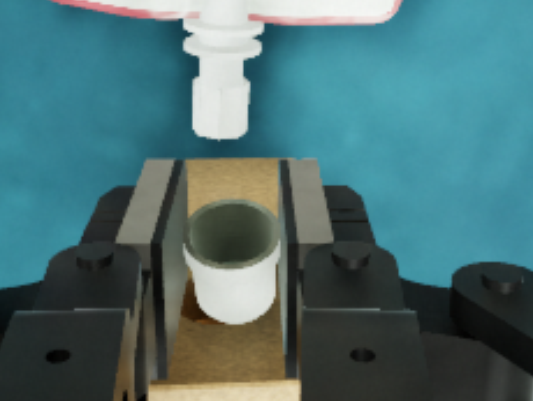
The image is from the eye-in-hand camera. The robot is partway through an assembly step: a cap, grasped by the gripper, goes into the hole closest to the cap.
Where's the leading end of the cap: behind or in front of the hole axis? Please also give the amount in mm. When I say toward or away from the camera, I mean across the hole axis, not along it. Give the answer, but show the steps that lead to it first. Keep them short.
Leading end at [236, 297], hole at [215, 298]
Gap along the axis ≈ 1.9 mm
Pushed straight in, it lands at [236, 306]
Its miss has a component of 7.9 px toward the viewer
Scale that way ≈ 2.99 px/mm
Offset = 7.9 / 2.99 = 2.6 mm
Answer: In front, 2.6 mm
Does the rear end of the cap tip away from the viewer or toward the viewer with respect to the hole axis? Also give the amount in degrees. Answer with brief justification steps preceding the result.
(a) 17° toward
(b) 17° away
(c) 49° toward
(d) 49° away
If it were straight, the cap would be seen about 57° from end-on
It's seen about 40° from end-on
Its rear end leans 57 - 40 = 17° toward the viewer, so its leading end points away from the viewer
Answer: a
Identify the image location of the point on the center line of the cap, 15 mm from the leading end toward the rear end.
[232, 240]
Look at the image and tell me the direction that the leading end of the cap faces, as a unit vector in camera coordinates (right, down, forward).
[0.04, 0.75, 0.65]
